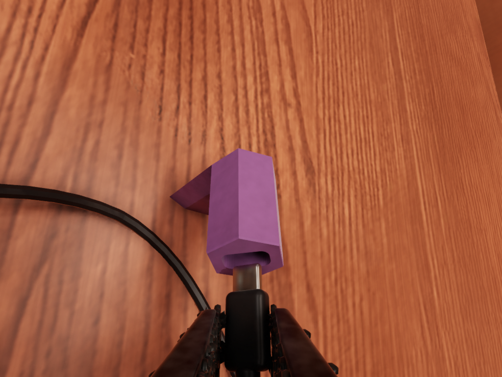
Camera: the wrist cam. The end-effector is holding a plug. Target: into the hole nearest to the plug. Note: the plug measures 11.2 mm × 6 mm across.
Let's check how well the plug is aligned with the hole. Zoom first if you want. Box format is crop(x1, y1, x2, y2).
crop(170, 187, 360, 377)
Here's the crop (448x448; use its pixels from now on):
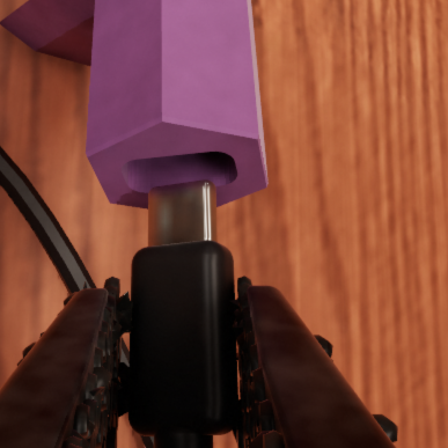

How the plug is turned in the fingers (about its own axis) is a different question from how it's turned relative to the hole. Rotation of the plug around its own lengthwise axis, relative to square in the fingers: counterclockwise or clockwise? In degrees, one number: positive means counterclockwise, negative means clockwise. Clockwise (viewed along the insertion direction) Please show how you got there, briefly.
Across its leading end, its midline runs from (150, 188) to (214, 179)
Square in the fingers, that would run from (146, 184) to (217, 183)
So it's rolled about 25° counterclockwise
So: 25

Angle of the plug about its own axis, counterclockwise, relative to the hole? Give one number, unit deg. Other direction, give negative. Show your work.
Across its leading end, its midline runs from (150, 188) to (214, 179)
Matched to the hole, that would run from (146, 185) to (217, 181)
So it's rolled about 16° counterclockwise
So: 16

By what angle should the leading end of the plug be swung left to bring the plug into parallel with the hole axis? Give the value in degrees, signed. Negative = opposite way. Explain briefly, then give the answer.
Leading end at (181, 183)
20 mm back along its center line: (183, 371)
If it were straight, that would be at (185, 362)
The difference has a component of 2.4 px left
At about 9.76 px/mm, that's 2.4 / 9.76 = 0.2 mm
Its tail end leans asin(0.2 / 20) = 1° that way, so its leading end points right
So: 1

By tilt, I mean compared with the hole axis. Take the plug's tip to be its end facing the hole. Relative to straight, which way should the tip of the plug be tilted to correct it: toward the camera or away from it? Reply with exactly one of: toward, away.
away

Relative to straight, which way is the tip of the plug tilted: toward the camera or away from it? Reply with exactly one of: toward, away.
toward

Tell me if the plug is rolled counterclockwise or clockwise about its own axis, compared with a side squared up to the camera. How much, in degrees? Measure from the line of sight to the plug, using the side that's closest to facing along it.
counterclockwise, 25 deg

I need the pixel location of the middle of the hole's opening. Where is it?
(179, 172)

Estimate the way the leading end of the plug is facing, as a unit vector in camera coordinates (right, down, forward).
[-0.01, -0.88, 0.47]

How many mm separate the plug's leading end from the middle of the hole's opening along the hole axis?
1.4 mm

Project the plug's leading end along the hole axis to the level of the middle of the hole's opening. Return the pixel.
(181, 172)
